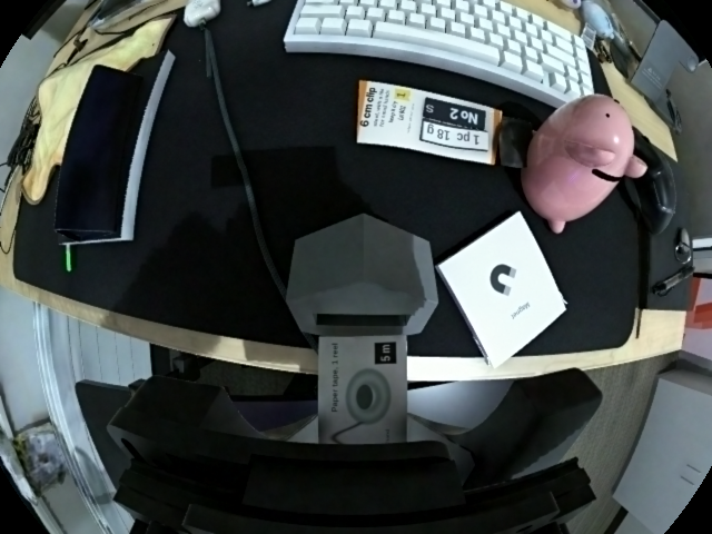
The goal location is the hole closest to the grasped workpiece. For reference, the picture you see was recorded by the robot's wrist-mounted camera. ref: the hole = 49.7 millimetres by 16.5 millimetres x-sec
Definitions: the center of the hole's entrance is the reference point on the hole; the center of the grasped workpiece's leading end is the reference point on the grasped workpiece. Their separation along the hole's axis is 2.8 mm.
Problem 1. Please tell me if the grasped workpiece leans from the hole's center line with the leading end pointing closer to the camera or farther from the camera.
Closer
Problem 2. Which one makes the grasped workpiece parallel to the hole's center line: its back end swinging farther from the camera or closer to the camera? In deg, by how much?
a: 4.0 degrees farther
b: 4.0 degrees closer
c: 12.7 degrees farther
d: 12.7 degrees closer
d
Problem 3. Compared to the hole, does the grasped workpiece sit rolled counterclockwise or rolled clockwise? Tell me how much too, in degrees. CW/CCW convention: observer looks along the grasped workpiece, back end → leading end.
Counterclockwise, 1.6 degrees
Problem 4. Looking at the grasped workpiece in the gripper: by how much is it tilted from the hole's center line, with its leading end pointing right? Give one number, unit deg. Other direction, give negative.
-0.9
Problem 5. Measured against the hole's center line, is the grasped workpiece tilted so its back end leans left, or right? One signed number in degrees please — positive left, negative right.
-0.9
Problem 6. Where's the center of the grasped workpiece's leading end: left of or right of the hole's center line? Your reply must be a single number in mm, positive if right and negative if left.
0.5
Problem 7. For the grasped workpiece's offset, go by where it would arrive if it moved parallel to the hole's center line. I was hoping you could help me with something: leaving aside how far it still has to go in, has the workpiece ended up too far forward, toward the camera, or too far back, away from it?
back
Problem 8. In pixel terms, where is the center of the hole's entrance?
(361,320)
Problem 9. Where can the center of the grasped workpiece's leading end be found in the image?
(362,336)
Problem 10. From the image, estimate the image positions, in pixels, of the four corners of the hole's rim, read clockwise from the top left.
(311,313), (411,314), (406,326), (316,325)
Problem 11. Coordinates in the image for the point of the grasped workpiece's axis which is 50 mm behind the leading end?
(363,422)
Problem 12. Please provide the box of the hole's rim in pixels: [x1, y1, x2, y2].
[311, 313, 411, 326]
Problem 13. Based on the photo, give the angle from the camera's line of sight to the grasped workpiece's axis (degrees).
84.3 degrees
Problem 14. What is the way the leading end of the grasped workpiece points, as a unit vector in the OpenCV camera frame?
[0.00, -0.94, 0.34]
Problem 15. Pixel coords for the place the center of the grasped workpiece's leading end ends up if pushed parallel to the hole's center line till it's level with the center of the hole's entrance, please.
(362,332)
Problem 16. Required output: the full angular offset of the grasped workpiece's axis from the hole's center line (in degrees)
12.7 degrees
